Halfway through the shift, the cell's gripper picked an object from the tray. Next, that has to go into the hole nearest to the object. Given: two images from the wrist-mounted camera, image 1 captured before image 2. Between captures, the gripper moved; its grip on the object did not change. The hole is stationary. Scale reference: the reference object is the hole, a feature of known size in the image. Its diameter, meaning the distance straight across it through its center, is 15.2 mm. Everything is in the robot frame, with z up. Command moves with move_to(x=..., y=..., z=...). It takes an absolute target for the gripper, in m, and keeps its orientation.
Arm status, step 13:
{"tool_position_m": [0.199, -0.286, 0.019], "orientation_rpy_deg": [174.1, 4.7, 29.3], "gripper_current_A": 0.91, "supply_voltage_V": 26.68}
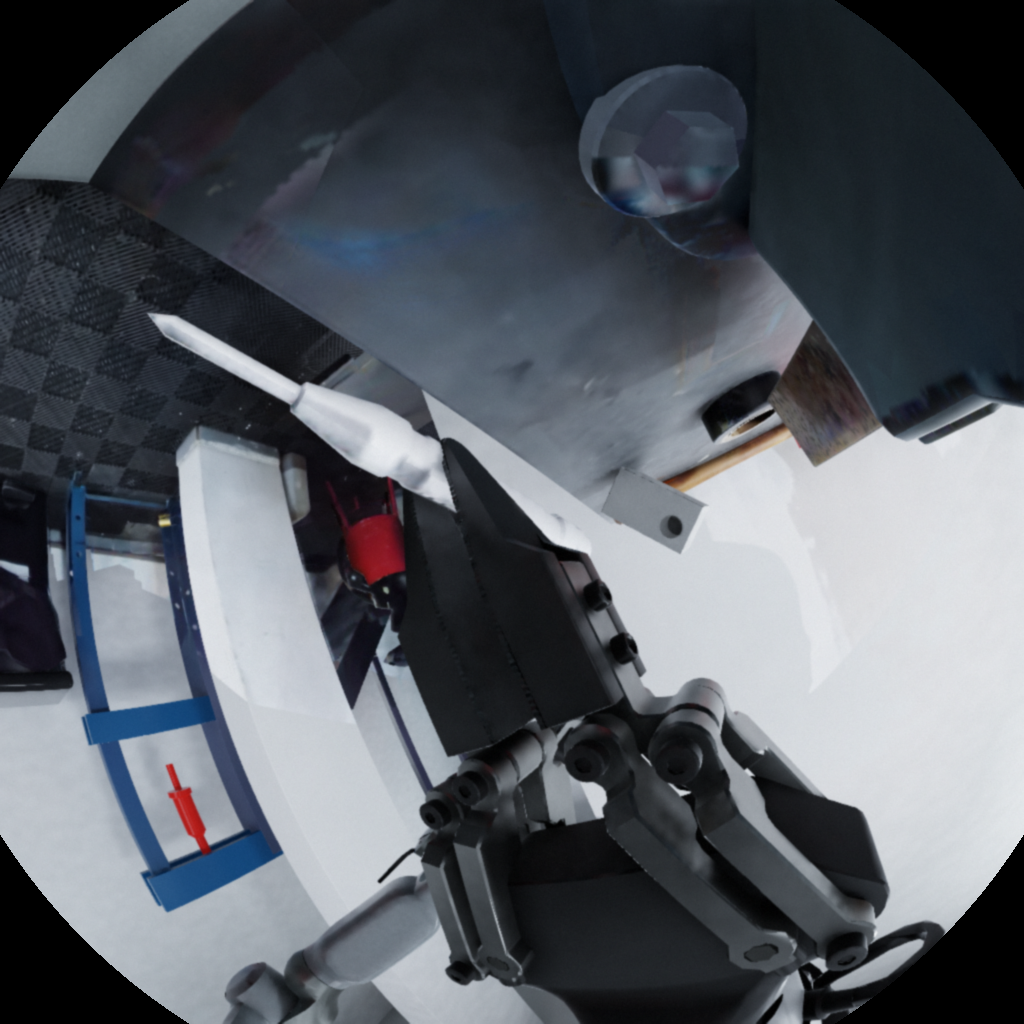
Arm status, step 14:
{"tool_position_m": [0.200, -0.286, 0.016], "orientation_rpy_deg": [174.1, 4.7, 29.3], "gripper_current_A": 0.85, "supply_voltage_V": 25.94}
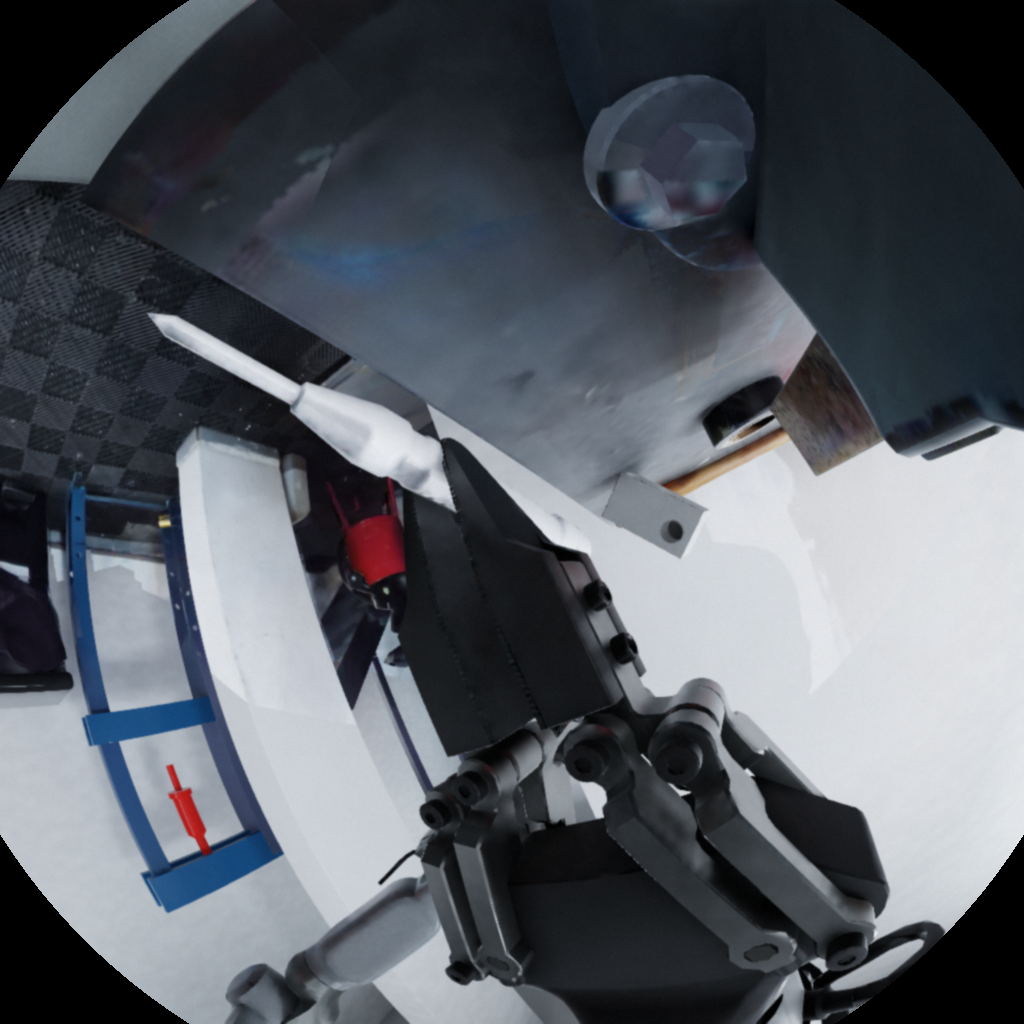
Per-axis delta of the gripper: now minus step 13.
[0.001, 0.000, -0.003]
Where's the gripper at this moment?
[0.200, -0.286, 0.016]
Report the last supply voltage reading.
25.94 V
